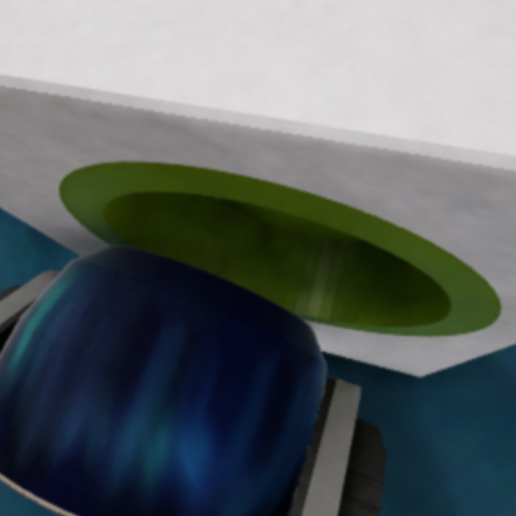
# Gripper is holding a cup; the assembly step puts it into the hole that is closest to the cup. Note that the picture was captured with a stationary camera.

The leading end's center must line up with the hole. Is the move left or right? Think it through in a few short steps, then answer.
Leading end at (212, 293), hole at (272, 276)
Gap along the axis ≈ 3.4 mm
Pushed straight in, it lands at (217, 278)
Its miss has a component of 50.8 px left
Scale that way ≈ 4.76 px/mm
Offset = 50.8 / 4.76 = 10.7 mm
So: right
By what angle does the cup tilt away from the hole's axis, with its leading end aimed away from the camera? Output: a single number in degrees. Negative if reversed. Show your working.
If it were straight, the cup would be seen about 81° from end-on
It's seen about 83° from end-on
Its tail end leans 83 - 81 = 2° away from the camera, so its leading end points toward the camera
So: -2
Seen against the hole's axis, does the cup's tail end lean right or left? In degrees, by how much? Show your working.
Leading end at (212, 293)
30 mm back along its center line: (150, 433)
If it were straight, that would be at (163, 438)
The difference has a component of 14.2 px left
At about 5.07 px/mm, that's 14.2 / 5.07 = 2.8 mm
Its tail end leans asin(2.8 / 30) = 5° that way, so its leading end points right
So: left, 5°
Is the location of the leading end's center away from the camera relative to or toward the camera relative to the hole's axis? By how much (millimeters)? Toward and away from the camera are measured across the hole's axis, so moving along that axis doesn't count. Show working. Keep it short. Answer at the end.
Leading end at (212, 293), hole at (272, 276)
Gap along the axis ≈ 3.4 mm
Pushed straight in, it lands at (217, 278)
Its miss has a component of 18.1 px away from the camera
Scale that way ≈ 1.05 px/mm
Offset = 18.1 / 1.05 = 17.2 mm
So: away, 17.2 mm
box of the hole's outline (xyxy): [103, 192, 451, 327]
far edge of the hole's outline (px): (256, 302)
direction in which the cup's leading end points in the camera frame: [0.35, -0.86, 0.36]
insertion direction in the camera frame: [0.26, -0.89, 0.38]
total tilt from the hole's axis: 6°
